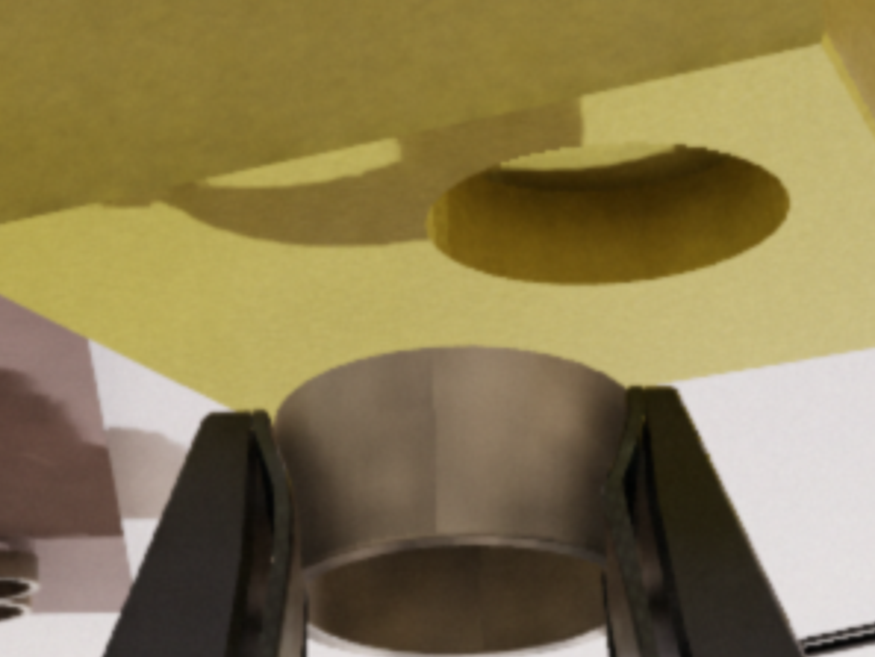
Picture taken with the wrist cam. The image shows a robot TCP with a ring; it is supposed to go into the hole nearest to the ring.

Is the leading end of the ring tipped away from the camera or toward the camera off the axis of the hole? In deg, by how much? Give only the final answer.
8° away
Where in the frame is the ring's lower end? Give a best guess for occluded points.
(458, 427)
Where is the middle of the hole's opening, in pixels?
(608, 220)
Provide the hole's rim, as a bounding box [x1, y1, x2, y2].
[426, 142, 789, 284]
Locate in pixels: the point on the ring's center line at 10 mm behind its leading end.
(462, 561)
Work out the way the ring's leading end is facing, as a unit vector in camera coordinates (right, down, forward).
[-0.05, -0.92, 0.39]
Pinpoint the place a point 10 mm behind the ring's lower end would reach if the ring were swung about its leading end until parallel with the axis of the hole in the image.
(465, 567)
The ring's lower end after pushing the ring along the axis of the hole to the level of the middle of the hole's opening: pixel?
(449, 229)
